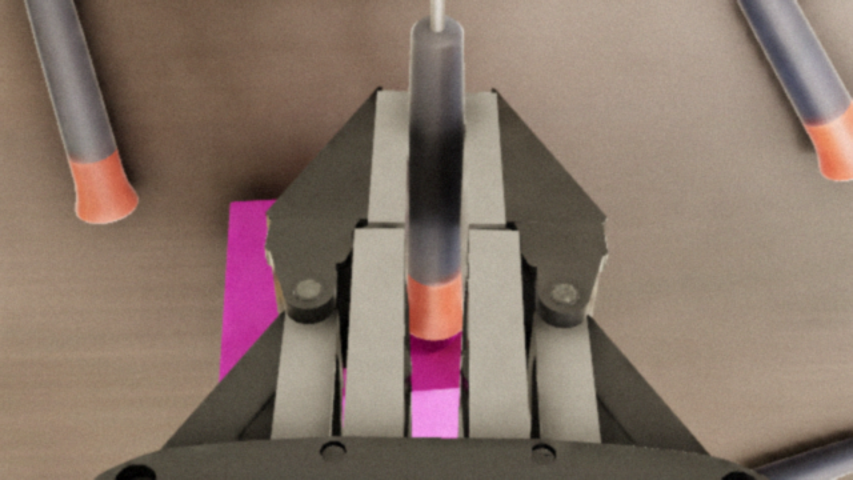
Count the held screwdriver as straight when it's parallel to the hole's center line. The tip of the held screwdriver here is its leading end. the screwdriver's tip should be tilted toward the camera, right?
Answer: yes

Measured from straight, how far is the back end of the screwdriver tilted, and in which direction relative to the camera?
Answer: 10°, toward the camera

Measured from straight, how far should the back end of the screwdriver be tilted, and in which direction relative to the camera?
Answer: 10°, away from the camera

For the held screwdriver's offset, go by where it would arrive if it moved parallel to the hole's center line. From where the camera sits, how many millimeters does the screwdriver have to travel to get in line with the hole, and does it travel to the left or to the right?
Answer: 3.3 mm, to the left

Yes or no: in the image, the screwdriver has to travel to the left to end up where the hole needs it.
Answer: Yes

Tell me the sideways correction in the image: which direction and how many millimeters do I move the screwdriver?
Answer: Left, 3.3 mm
